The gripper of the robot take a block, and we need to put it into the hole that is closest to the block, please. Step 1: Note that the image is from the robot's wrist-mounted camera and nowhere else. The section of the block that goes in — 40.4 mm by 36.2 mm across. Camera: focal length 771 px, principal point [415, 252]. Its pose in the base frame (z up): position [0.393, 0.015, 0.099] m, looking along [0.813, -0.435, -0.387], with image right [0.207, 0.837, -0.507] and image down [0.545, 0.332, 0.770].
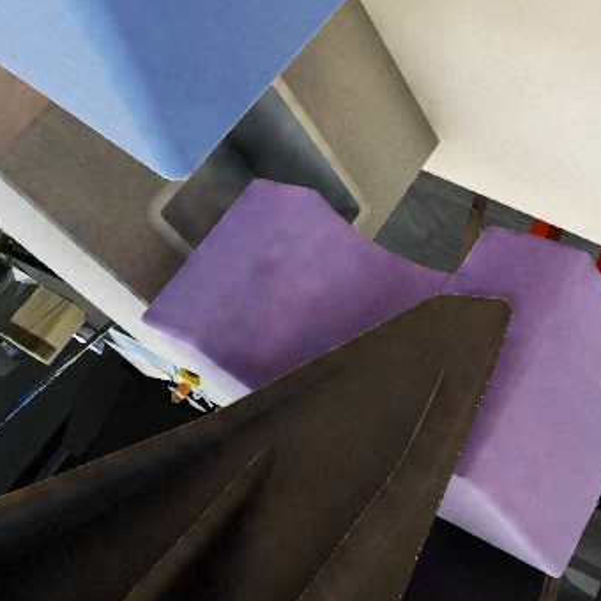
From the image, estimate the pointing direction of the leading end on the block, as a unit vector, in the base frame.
[0.25, -0.97, -0.01]
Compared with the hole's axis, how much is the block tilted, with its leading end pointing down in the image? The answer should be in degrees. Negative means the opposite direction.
-1
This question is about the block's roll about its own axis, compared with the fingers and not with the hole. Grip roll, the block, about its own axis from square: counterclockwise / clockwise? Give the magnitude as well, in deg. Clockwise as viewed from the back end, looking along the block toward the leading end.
0°
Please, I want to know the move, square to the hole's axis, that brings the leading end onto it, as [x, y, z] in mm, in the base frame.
[-4.4, -1.2, -19.8]
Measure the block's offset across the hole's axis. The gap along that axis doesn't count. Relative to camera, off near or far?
Near
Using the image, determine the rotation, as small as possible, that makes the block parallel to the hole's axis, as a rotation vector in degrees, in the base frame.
[0, 0, 1]
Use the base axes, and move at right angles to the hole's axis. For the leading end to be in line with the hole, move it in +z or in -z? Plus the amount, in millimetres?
-z, 19.8 mm
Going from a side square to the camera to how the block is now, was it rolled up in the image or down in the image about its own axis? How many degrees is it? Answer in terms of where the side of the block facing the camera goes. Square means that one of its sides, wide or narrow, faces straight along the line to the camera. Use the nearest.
Up, 20°
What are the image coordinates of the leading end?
[254, 302]
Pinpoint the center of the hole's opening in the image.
[272, 211]
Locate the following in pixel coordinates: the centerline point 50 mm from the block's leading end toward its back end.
[441, 371]
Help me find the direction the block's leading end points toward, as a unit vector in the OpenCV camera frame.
[-0.76, -0.19, 0.63]
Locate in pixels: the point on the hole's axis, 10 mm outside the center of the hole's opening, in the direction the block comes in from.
[302, 218]
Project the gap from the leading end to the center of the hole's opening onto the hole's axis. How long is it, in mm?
8.3 mm
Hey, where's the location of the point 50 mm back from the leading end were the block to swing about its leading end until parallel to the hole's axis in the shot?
[440, 368]
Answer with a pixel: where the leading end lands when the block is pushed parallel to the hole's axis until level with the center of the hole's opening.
[230, 294]
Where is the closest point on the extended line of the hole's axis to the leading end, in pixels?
[297, 216]
